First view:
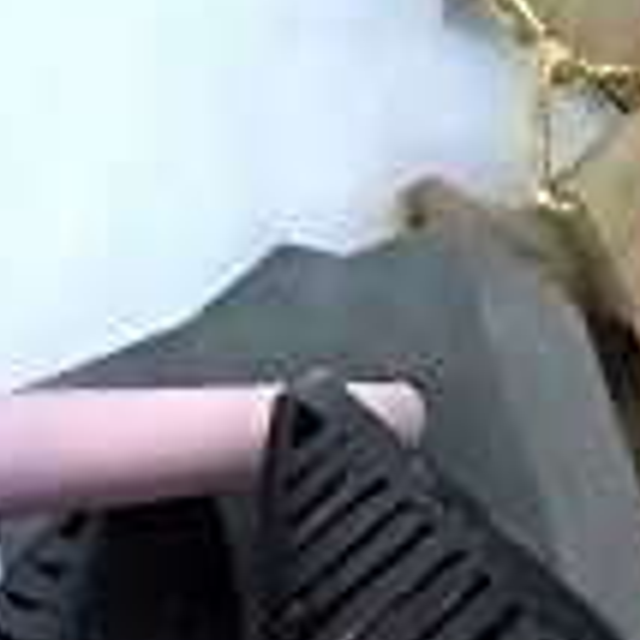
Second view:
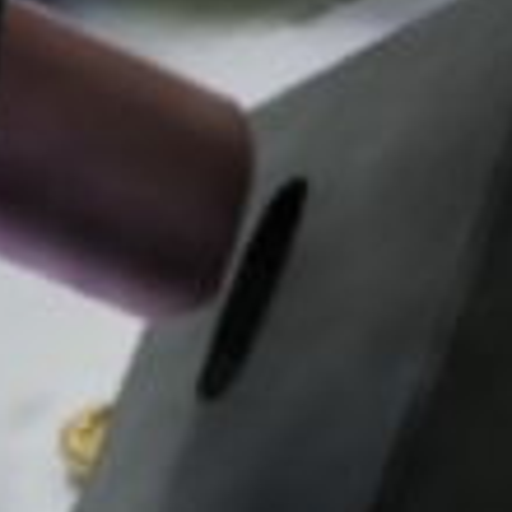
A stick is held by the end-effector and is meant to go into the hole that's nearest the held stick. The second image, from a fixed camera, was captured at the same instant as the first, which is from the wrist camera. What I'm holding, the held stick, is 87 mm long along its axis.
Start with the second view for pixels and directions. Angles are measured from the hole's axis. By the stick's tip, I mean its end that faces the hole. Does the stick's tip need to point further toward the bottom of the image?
Yes

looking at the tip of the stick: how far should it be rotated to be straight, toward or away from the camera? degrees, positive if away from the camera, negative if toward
-9°

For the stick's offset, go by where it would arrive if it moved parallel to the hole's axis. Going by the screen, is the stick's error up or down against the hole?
The error is up on the screen.
